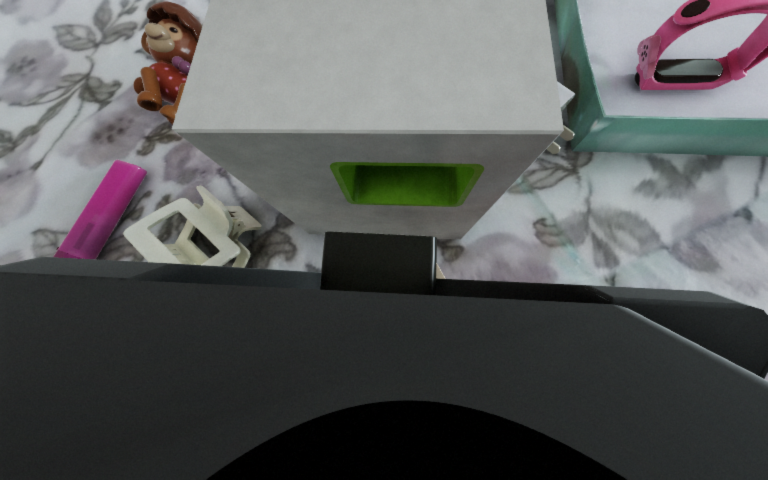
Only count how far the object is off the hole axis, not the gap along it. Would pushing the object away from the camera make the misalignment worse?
Yes
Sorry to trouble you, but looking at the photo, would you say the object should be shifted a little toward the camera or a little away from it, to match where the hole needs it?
toward
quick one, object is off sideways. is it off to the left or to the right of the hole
to the left
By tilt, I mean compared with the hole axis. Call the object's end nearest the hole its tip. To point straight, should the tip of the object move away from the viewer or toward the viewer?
away
